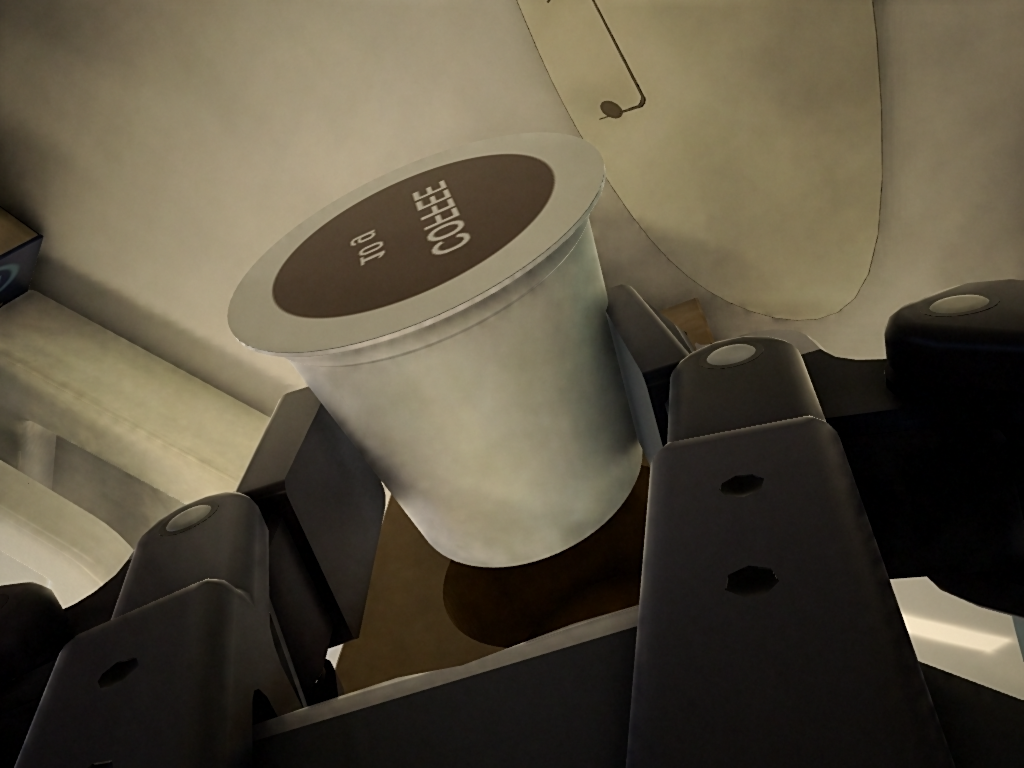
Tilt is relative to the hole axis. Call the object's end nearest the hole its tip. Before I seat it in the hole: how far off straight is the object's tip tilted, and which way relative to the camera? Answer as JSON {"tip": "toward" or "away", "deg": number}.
{"tip": "away", "deg": 9}
